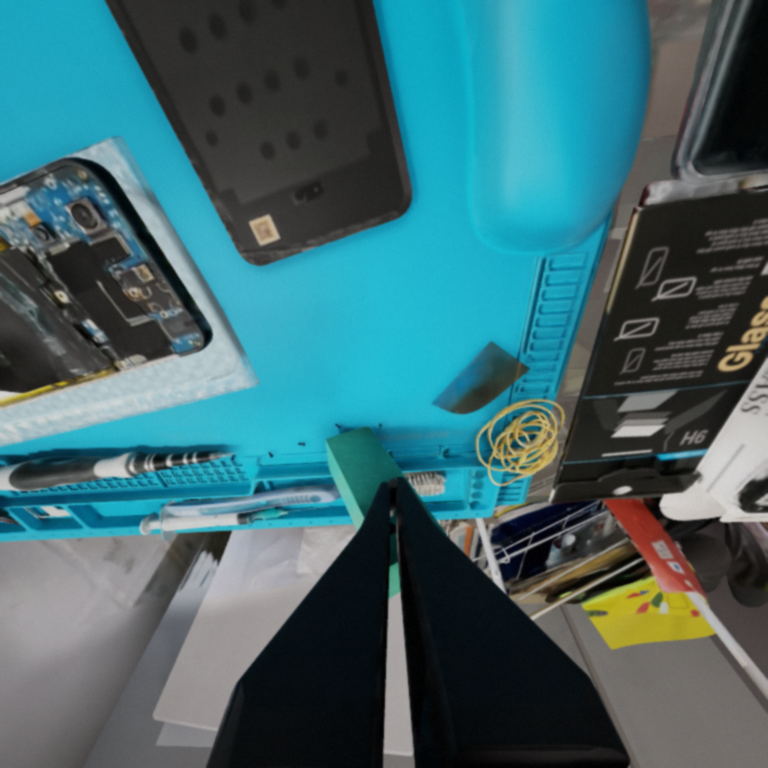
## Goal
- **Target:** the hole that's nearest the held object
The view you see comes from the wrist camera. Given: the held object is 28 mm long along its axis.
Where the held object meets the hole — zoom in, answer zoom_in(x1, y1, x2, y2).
zoom_in(330, 440, 450, 560)
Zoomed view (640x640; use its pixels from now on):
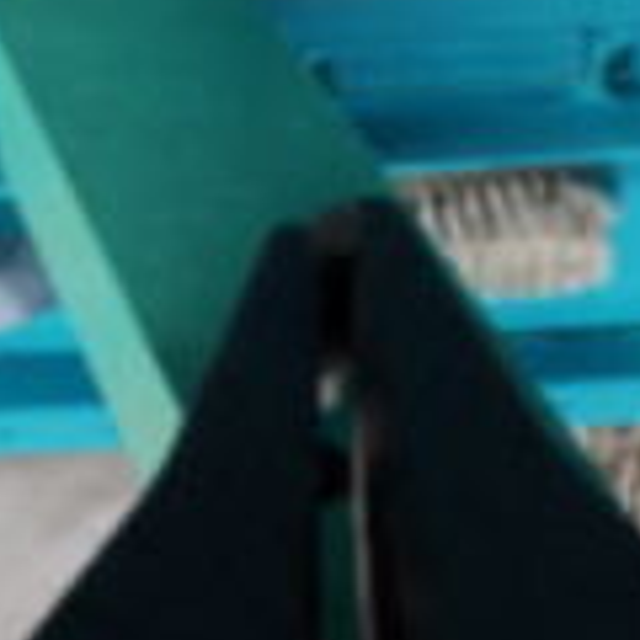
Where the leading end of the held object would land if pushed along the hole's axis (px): (327, 442)
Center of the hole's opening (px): (323, 472)
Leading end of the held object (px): (328, 404)
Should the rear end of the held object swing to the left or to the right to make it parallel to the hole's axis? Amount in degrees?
Left, 1°
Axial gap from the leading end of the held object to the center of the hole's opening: 5.1 mm
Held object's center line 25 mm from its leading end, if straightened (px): (334, 191)
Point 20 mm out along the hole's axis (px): (327, 313)
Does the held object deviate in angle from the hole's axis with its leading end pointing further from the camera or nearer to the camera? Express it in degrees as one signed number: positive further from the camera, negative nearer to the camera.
10
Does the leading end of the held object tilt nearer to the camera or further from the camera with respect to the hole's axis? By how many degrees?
Further, 10°
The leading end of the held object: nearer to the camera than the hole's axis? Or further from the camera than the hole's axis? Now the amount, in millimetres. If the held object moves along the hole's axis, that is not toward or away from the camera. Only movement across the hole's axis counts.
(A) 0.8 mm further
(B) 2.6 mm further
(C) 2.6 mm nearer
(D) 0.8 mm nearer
B
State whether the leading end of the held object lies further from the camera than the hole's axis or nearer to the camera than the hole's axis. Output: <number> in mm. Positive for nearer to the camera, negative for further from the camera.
-2.6
